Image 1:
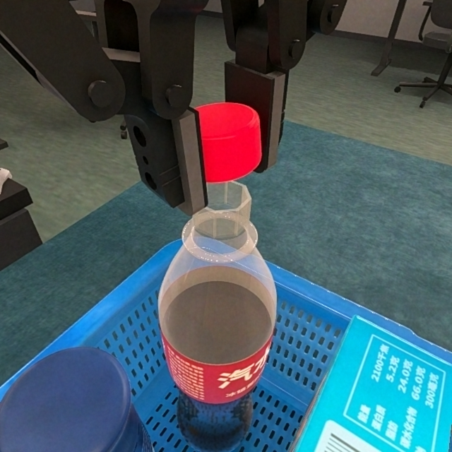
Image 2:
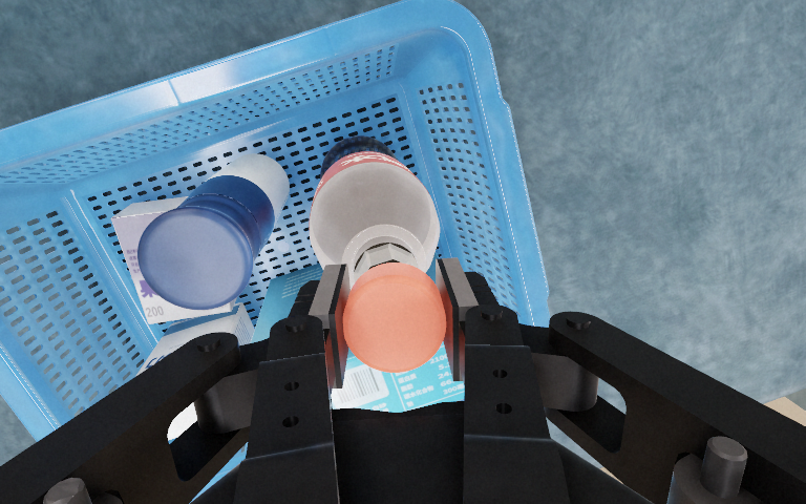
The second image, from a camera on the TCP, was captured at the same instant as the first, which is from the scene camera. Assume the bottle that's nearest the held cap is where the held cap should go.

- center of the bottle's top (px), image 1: x=221, y=194
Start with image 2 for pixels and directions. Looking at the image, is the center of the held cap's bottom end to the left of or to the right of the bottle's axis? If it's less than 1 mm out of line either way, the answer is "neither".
neither
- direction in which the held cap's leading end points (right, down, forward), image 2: [-0.01, -0.24, 0.97]
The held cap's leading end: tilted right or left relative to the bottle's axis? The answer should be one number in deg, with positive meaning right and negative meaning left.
5
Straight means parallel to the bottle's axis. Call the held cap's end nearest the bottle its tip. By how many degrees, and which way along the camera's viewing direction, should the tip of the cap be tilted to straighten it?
7° toward the camera
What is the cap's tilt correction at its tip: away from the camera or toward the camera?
The tip needs 7° toward the camera.
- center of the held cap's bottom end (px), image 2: x=394, y=306
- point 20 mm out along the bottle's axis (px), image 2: x=397, y=315
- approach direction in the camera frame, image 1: [-0.03, 0.76, 0.65]
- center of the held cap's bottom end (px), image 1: x=221, y=162
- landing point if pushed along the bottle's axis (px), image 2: x=389, y=287
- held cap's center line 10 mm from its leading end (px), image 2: x=394, y=318
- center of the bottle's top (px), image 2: x=390, y=288
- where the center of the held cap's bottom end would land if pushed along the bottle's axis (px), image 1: x=220, y=194
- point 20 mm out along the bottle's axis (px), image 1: x=222, y=148
